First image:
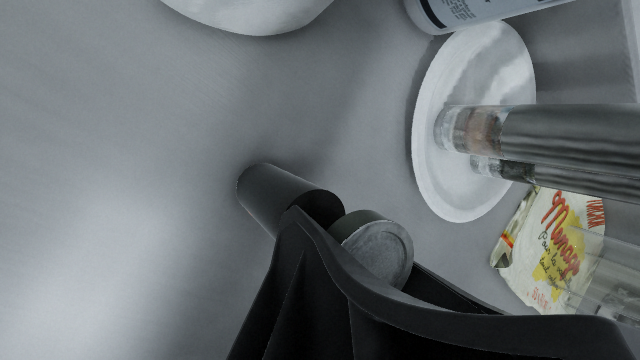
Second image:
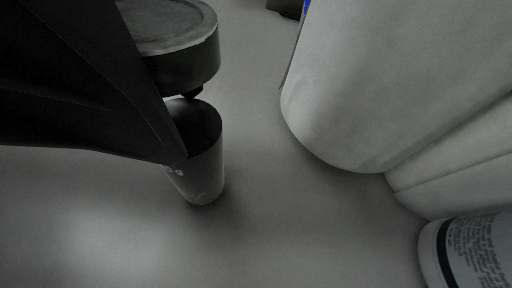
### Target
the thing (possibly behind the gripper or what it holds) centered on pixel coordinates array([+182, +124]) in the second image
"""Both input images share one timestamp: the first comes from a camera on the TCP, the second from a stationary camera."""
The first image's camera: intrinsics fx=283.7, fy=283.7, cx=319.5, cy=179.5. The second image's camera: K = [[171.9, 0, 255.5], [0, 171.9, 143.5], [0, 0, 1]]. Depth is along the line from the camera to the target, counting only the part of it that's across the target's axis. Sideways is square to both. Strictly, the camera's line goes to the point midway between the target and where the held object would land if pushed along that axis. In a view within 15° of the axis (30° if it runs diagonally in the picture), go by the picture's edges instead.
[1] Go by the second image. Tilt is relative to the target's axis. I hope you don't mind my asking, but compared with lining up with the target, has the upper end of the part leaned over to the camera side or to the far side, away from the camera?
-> Far side
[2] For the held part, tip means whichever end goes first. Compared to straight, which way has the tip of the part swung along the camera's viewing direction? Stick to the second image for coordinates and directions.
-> Toward the camera
